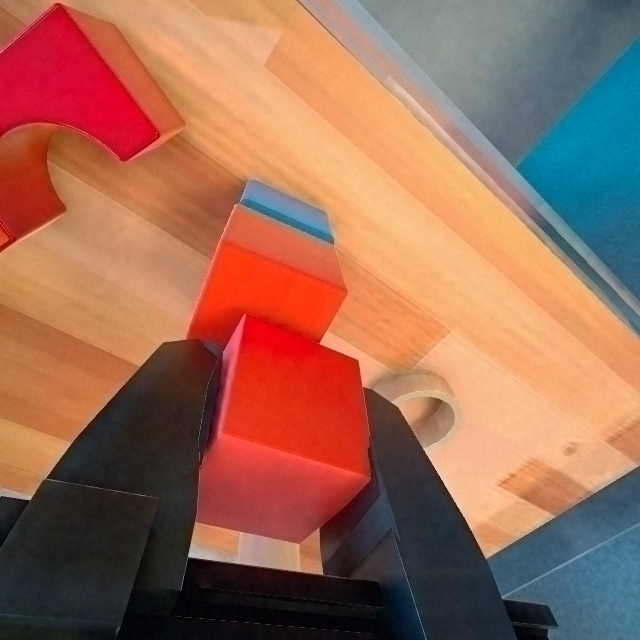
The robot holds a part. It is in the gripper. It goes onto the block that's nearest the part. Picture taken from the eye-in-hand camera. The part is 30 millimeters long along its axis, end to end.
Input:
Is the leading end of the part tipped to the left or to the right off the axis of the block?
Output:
Right
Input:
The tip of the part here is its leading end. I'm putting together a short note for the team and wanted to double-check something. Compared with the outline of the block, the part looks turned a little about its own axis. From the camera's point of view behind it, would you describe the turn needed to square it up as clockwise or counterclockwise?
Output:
Counterclockwise
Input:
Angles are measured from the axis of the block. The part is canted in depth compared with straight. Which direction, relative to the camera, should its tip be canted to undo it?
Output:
Away from the camera
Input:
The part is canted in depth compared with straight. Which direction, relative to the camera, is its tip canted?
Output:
Toward the camera
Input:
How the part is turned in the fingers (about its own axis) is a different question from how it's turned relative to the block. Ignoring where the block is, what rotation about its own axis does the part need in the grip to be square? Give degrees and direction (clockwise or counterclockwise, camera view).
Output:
6° counterclockwise
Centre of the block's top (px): (239, 371)
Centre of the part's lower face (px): (276, 377)
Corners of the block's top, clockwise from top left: (218, 239), (350, 292), (254, 462), (148, 437)
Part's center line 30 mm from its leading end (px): (267, 496)
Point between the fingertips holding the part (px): (273, 403)
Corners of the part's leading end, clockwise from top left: (245, 311), (359, 358), (300, 427), (198, 394)
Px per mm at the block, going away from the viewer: 3.2
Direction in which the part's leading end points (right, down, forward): [-0.03, -0.61, 0.79]
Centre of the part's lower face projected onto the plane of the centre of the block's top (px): (276, 372)
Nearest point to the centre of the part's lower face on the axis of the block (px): (239, 376)
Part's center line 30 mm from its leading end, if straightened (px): (274, 486)
